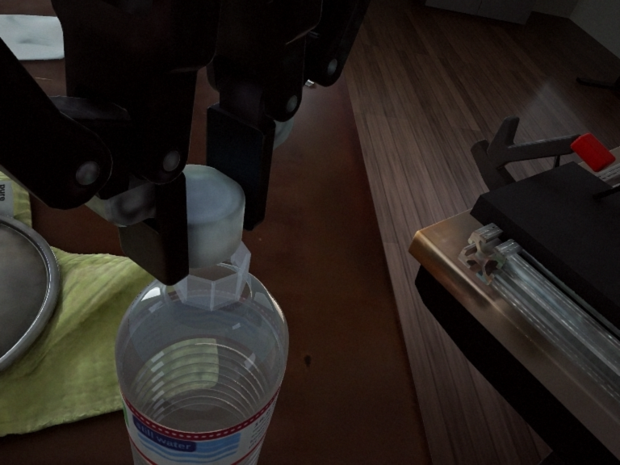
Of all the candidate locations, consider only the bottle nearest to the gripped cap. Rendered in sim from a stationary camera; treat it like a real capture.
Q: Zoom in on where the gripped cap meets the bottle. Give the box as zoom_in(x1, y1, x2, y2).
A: zoom_in(80, 140, 280, 340)
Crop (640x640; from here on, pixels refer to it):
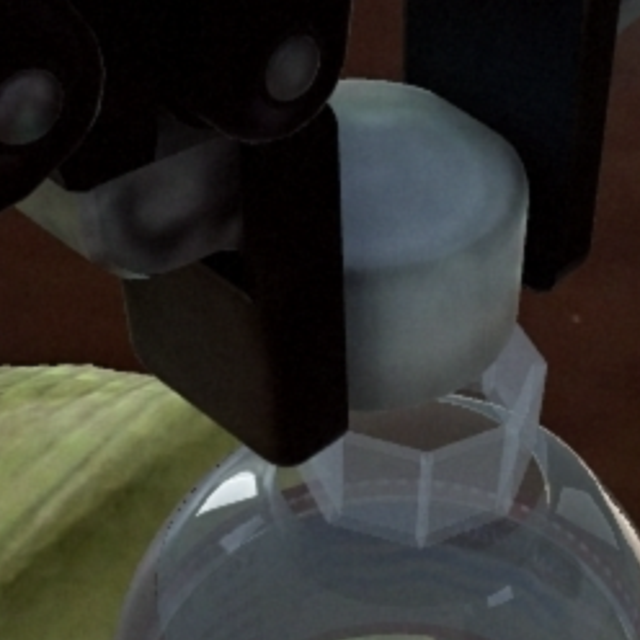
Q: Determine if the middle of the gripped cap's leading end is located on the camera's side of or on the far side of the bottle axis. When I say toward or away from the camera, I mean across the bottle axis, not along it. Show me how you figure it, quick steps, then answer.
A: Leading end at (364, 300), bottle at (420, 367)
Gap along the axis ≈ 2.8 mm
Pushed straight on, it lands at (363, 320)
Its miss has a component of 45.1 px away from the camera
Scale that way ≈ 7.29 px/mm
Offset = 45.1 / 7.29 = 6.2 mm
Final answer: far side
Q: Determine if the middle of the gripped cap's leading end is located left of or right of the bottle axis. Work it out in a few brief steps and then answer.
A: Leading end at (364, 300), bottle at (420, 367)
Gap along the axis ≈ 2.8 mm
Pushed straight on, it lands at (363, 320)
Its miss has a component of 58.6 px left
Scale that way ≈ 10.41 px/mm
Offset = 58.6 / 10.41 = 5.6 mm
Final answer: left
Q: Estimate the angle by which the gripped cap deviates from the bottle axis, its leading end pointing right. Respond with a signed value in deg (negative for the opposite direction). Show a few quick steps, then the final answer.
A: Leading end at (364, 300)
10 mm back along its center line: (366, 223)
If it were straight, that would be at (366, 224)
The difference has a component of 0.1 px right
At about 10.98 px/mm, that's 0.1 / 10.98 = 0.0 mm
Its back end leans asin(0.0 / 10) = 0° that way
Final answer: 0
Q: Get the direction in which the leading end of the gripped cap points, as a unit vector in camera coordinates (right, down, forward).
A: [-0.19, 0.72, 0.67]
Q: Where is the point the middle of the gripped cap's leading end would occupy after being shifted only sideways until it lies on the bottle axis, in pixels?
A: (421, 347)
